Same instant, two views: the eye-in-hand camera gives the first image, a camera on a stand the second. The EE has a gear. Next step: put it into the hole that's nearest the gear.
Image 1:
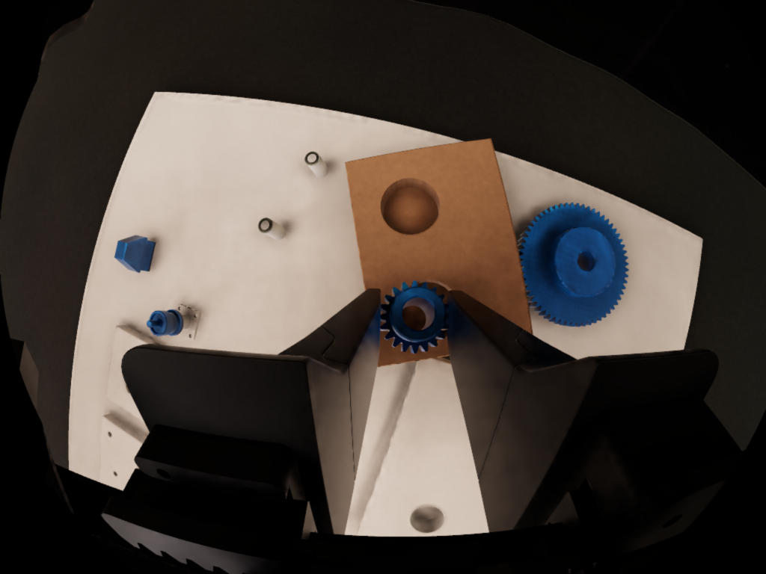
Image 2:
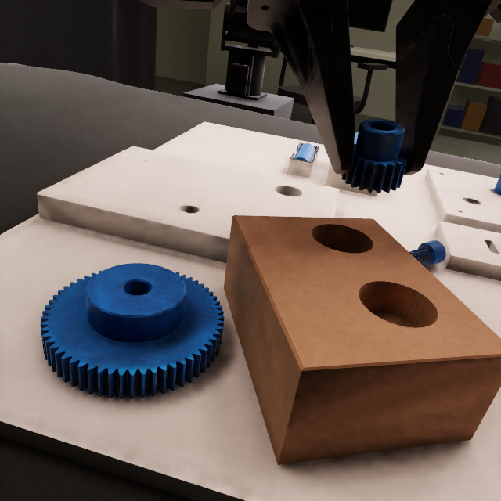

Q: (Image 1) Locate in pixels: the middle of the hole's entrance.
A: (428,310)
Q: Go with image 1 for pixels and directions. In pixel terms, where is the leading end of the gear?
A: (412,319)
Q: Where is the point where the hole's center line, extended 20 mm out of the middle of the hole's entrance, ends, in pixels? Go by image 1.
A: (430,311)
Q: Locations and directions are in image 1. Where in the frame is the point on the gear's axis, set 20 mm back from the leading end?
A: (418,313)
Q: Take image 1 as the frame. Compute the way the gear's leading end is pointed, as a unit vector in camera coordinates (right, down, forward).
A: [0.00, 0.16, 0.99]
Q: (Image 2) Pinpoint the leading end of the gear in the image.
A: (370,179)
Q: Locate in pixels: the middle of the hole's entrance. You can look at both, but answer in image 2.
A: (342,237)
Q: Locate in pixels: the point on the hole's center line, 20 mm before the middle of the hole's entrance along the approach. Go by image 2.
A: (354,190)
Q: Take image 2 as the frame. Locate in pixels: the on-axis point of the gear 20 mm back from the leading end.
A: (382,127)
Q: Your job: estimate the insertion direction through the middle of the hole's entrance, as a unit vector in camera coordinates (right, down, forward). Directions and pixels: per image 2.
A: [-0.13, 0.87, 0.47]
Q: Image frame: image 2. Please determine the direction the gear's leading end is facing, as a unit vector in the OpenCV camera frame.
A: [-0.04, 0.82, 0.57]
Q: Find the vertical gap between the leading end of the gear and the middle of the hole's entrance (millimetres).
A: 24 mm
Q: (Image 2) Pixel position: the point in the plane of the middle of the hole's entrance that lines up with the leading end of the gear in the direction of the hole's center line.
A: (355,236)
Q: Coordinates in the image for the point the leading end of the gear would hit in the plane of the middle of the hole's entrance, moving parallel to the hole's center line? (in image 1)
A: (413,317)
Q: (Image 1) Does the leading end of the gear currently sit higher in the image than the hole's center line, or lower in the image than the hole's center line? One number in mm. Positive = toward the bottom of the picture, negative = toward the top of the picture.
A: +3
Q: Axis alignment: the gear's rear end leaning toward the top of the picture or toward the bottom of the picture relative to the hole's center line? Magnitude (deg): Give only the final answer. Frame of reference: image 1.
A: up, 6°
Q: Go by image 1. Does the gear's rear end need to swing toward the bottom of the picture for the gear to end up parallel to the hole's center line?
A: yes
